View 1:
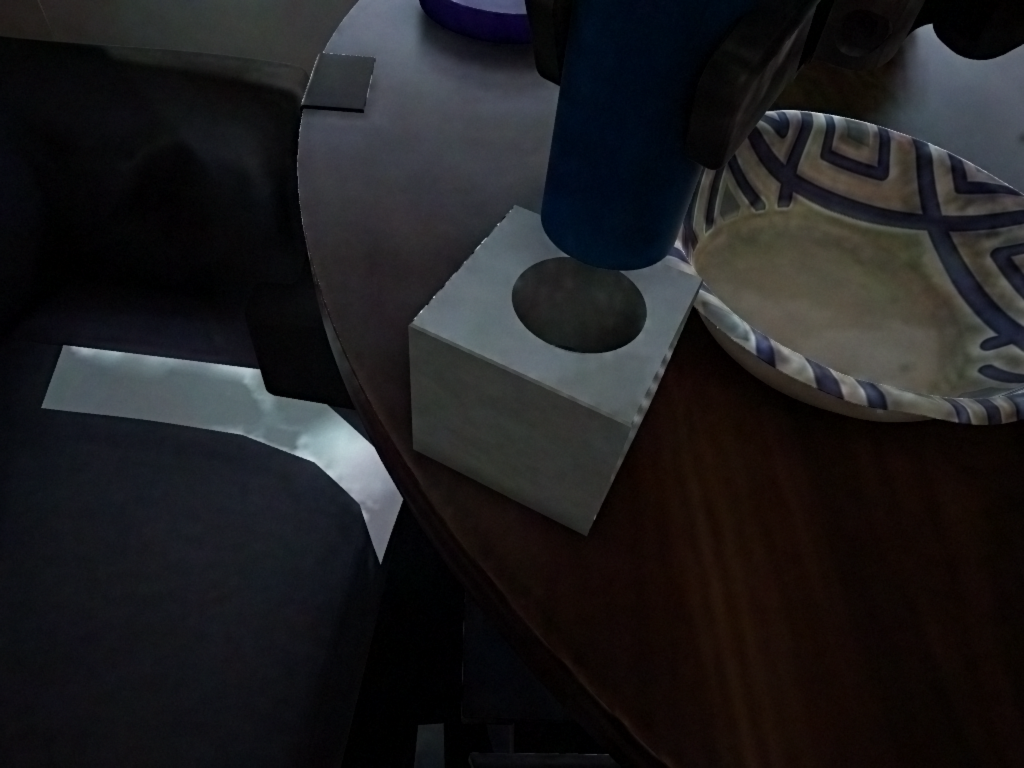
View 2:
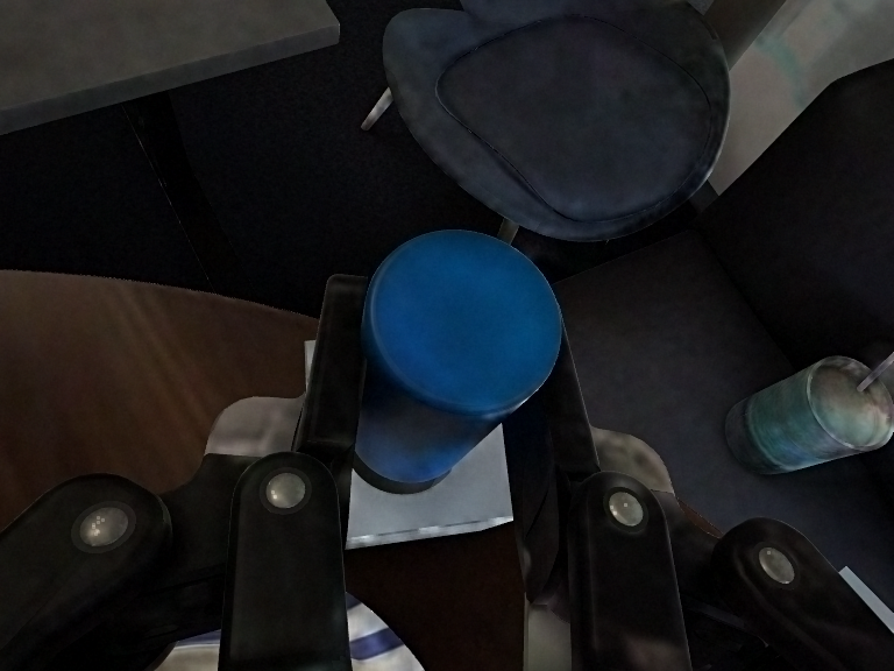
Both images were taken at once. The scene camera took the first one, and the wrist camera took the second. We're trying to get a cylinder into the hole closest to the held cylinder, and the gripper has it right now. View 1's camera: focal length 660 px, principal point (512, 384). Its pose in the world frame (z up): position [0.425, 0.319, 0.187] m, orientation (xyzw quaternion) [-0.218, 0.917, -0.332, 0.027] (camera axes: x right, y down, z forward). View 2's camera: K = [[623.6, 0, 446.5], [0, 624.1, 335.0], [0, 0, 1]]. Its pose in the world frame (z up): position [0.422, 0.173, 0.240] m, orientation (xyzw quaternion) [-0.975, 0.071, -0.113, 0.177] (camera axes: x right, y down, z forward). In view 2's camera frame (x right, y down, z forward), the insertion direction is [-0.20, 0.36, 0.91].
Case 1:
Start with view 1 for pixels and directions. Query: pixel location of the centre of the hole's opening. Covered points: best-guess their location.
(579, 302)
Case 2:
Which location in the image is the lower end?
(607, 226)
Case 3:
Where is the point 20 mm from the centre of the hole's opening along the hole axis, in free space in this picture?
(595, 234)
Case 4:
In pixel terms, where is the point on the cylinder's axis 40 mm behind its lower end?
(657, 32)
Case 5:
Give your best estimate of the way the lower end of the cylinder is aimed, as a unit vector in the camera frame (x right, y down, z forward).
[-0.09, 0.61, 0.79]
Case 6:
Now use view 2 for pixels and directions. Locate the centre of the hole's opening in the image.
(403, 431)
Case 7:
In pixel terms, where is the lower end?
(409, 419)
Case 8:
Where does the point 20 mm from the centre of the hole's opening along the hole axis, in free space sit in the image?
(414, 412)
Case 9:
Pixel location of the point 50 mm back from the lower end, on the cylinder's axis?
(453, 339)
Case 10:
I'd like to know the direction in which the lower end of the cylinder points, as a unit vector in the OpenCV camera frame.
[-0.19, 0.37, 0.91]
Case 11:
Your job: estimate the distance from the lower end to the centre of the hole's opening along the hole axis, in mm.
21.7 mm
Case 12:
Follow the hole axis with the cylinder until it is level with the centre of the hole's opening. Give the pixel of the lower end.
(397, 439)
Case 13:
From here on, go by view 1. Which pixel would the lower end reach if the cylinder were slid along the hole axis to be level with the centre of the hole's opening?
(588, 299)
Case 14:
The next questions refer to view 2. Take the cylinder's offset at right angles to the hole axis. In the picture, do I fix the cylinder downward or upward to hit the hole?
Fix it upward in the picture.
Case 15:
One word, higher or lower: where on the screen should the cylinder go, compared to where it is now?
higher
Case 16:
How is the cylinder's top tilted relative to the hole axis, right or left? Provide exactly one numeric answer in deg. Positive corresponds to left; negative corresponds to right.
0
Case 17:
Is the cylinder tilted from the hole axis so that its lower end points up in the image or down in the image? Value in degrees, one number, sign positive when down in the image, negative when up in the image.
1
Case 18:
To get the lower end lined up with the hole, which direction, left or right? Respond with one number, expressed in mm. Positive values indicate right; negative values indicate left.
1.3
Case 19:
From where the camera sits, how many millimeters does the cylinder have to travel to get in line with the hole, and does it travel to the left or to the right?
1.3 mm, to the right
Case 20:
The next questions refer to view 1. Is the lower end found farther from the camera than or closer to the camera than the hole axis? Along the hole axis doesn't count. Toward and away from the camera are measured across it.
farther
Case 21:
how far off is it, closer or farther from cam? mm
farther, 1.5 mm
